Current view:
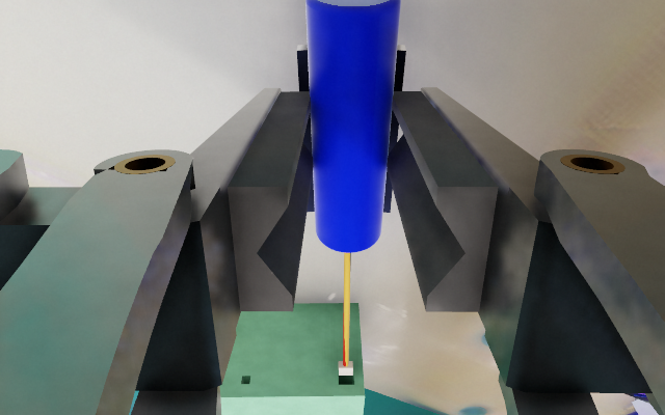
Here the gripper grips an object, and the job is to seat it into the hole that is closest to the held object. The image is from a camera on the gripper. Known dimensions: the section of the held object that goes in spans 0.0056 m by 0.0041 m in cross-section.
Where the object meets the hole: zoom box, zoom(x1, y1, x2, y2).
zoom(290, 305, 400, 415)
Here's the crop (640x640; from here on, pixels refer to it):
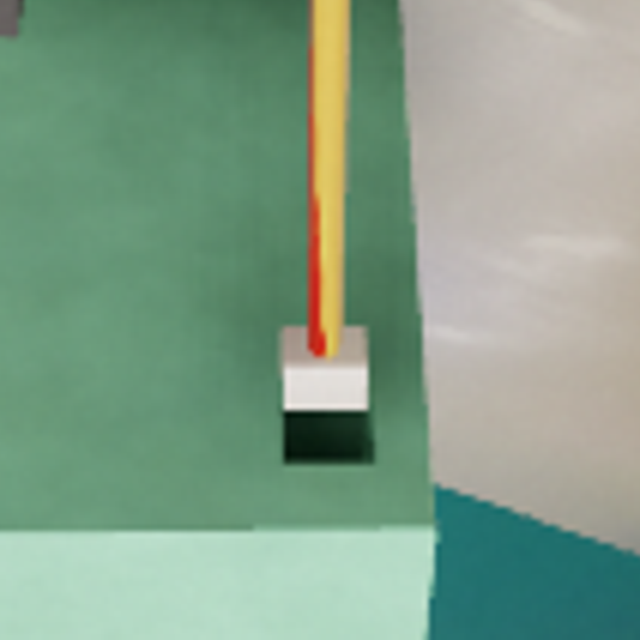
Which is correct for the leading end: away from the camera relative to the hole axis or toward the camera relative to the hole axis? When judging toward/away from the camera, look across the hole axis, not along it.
away
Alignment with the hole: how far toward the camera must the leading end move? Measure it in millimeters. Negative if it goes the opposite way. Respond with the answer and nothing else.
2.2
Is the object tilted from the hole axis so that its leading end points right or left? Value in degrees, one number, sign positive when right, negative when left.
1
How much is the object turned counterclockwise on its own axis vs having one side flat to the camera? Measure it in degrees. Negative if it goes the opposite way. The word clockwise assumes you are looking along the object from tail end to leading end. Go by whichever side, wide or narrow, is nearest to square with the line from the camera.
3
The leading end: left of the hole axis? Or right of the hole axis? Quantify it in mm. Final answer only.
0.4 mm left
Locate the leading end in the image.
[323, 388]
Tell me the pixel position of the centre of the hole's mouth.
[328, 429]
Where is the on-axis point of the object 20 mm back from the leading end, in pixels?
[326, 227]
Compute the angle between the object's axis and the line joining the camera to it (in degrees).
29
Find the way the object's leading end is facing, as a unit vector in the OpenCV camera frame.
[0.01, 0.75, 0.66]
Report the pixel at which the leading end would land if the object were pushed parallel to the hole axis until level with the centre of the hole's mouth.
[323, 399]
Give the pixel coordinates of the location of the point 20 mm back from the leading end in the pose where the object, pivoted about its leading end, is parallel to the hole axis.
[331, 231]
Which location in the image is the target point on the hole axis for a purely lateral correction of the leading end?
[328, 419]
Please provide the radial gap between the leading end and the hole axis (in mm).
2.3
